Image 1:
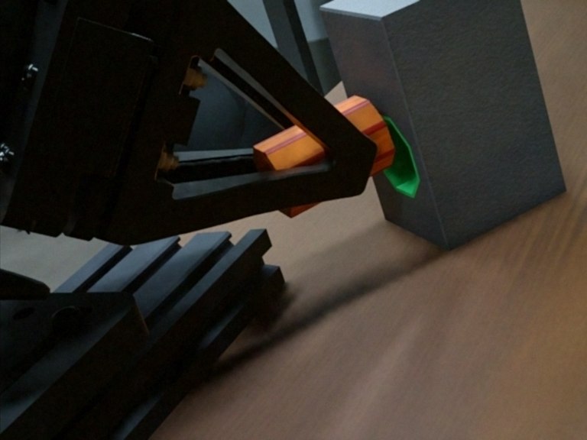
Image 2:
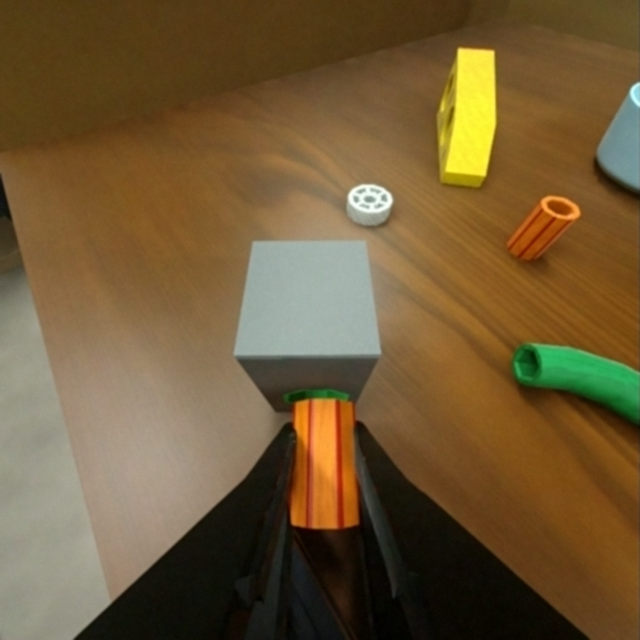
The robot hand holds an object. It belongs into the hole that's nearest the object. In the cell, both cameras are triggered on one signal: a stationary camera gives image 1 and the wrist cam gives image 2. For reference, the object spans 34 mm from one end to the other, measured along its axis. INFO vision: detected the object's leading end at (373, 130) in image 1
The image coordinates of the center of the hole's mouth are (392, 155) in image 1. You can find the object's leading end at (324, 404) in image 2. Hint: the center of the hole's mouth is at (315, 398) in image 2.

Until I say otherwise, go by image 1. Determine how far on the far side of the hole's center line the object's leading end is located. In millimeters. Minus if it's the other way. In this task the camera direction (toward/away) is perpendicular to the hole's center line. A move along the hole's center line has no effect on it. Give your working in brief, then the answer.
Image 1: leading end at (373, 130), hole at (392, 155)
Image 2: leading end at (324, 404), hole at (315, 398)
Let g be the gap along the axis, d the offset away from image 1's camera, and s the offset downward in image 1
s ≈ -8.8 mm
In image 1 it looks 1.9 mm out along the axis: 0.93 g + 0.38 d + 0.01 s = 1.9
In image 2 it looks 2.9 mm across the axis (right is positive): -0.93 d + 0.38 s = 2.9
Solving: g = 4.9 mm, d = -6.7 mm
=> -6.7
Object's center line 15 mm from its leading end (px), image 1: (329, 153)
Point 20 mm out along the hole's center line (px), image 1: (334, 183)
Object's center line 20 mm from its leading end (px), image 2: (324, 467)
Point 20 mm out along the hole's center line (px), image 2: (315, 453)
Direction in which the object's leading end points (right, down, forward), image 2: [0.00, -0.88, 0.47]
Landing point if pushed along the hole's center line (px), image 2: (323, 391)
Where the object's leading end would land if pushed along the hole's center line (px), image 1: (388, 123)
